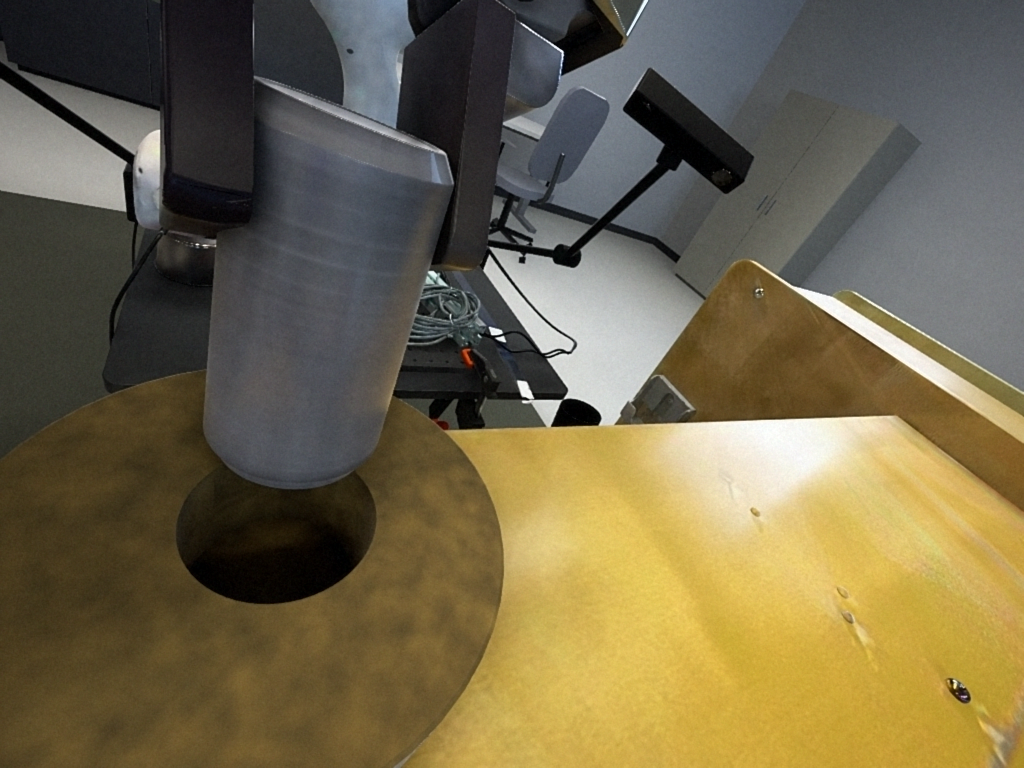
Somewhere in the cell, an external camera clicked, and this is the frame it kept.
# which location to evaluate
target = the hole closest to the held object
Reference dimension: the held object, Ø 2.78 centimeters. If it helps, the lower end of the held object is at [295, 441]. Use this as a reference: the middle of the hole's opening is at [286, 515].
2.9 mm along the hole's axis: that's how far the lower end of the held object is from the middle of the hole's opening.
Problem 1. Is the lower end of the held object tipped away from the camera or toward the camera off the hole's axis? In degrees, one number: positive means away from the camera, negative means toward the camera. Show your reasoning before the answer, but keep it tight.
If it were straight, the held object would be seen about 42° from end-on
It's seen about 50° from end-on
Its top leans 50 - 42 = 8° away from the camera, so its lower end points toward the camera
So: -8
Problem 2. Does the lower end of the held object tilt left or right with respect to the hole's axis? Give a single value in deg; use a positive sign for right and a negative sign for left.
0
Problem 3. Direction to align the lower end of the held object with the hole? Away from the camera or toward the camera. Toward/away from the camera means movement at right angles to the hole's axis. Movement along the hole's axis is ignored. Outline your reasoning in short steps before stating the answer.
Lower end at [295, 441], hole at [286, 515]
Gap along the axis ≈ 2.9 mm
Pushed straight in, it lands at [293, 452]
Its miss has a component of 63.2 px away from the camera
Scale that way ≈ 4.74 px/mm
Offset = 63.2 / 4.74 = 13.3 mm
So: toward
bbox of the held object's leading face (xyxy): [212, 401, 366, 492]
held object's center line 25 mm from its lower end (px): [318, 317]
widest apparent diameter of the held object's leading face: 154 px
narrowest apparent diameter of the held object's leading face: 91 px
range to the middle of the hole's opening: 8.4 cm
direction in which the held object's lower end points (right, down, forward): [-0.36, 0.83, 0.43]
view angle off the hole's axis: 34°
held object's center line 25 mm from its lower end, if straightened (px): [315, 328]
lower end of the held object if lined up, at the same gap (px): [288, 504]
